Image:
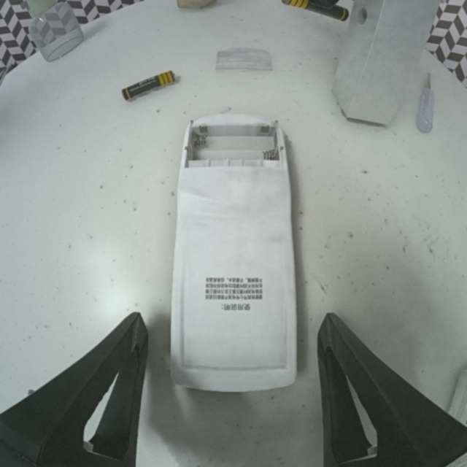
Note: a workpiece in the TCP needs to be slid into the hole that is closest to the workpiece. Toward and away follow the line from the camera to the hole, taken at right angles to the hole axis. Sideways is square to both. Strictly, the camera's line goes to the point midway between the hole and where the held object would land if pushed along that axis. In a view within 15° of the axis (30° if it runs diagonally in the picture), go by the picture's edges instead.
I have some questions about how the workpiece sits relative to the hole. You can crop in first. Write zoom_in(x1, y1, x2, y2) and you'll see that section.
zoom_in(280, 0, 380, 100)
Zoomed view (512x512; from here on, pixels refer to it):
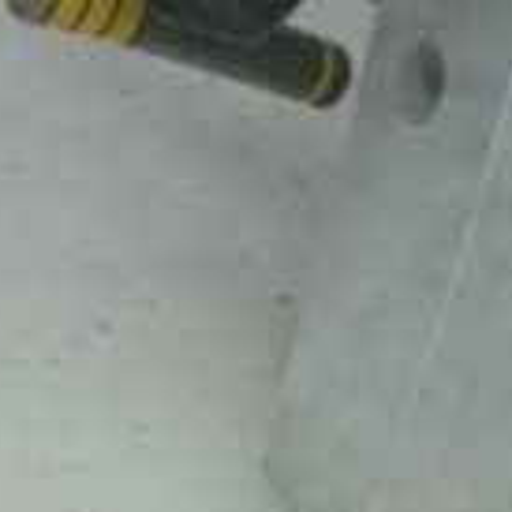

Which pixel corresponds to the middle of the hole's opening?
[420, 82]

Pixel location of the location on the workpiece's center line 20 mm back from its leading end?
[199, 31]

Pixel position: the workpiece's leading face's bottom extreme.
[322, 111]

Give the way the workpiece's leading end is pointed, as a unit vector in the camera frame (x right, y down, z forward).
[0.96, -0.15, 0.22]

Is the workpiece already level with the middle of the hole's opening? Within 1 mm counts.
no

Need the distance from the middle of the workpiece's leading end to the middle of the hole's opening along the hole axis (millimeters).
8.6

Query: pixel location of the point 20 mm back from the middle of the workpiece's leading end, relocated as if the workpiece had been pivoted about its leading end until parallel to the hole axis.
[180, 44]

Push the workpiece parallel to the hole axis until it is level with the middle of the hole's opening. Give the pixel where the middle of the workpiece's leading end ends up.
[392, 95]

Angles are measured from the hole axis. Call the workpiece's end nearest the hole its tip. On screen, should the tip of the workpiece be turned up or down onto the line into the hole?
up

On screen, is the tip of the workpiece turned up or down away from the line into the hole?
down

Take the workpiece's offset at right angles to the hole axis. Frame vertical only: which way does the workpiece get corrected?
Toward the top

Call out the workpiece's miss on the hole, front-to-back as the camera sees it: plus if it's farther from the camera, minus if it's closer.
+6.8 mm

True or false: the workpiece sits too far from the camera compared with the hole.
True

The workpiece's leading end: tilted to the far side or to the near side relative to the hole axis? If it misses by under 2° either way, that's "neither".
far side
